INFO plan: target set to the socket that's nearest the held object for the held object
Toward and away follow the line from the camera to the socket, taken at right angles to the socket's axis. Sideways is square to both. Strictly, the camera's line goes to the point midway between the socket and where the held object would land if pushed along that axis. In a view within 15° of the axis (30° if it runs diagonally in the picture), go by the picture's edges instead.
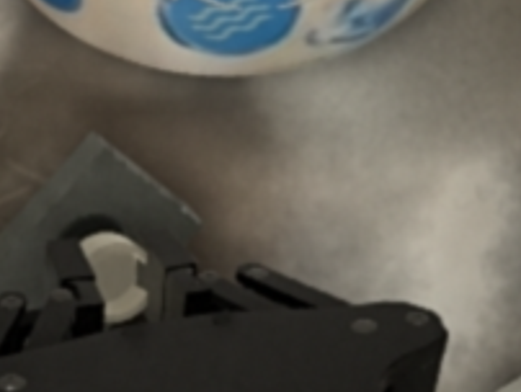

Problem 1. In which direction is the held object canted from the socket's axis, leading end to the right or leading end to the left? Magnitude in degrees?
left, 7 degrees
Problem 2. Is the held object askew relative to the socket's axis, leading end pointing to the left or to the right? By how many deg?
left, 7 degrees
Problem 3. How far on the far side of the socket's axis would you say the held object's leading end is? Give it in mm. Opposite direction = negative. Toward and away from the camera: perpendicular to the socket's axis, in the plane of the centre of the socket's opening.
-0.2
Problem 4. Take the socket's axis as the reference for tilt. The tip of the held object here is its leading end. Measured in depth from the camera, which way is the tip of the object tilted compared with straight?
Away from the camera
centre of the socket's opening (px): [92, 249]
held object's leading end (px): [102, 270]
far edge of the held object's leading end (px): [117, 302]
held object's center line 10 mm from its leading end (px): [112, 278]
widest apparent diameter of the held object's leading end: 79 px
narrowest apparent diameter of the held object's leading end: 71 px
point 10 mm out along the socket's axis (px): [98, 263]
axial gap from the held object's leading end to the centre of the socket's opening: 14.5 mm
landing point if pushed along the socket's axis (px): [92, 248]
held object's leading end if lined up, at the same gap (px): [102, 271]
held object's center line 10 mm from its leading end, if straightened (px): [109, 286]
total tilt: 11 degrees
